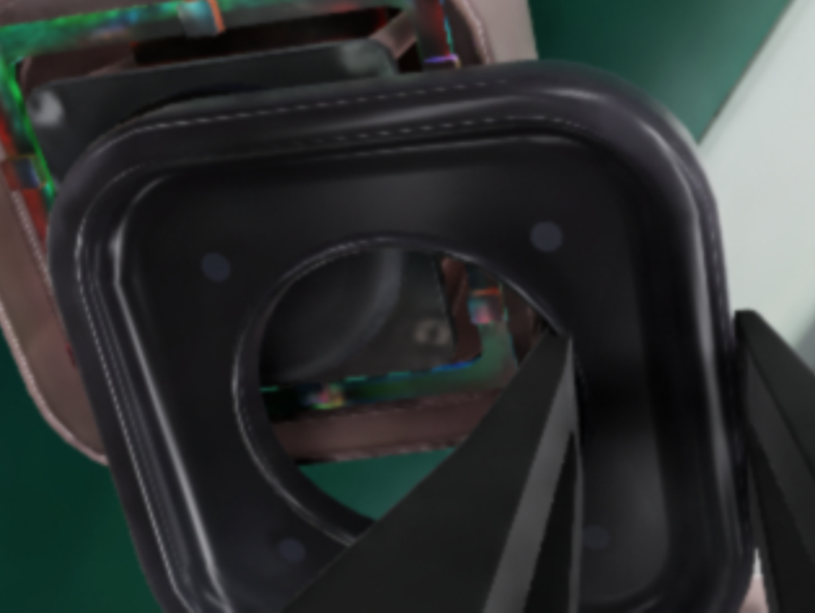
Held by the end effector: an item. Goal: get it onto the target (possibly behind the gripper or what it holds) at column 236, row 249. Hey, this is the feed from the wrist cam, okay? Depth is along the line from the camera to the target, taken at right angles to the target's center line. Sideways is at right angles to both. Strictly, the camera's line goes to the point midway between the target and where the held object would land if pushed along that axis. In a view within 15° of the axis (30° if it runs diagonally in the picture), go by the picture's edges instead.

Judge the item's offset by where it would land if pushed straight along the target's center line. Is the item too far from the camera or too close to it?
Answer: Too far from the camera, by 1 mm.
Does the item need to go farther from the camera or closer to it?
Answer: Closer to the camera, by 1 mm.
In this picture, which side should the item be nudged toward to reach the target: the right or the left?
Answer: It should be nudged toward the left.
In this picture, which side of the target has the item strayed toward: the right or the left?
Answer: It has strayed toward the right.
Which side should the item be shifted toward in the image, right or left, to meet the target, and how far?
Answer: Left, 32 mm
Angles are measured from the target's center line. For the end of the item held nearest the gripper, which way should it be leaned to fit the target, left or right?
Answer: right
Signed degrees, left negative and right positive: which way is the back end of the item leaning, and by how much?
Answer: -6°
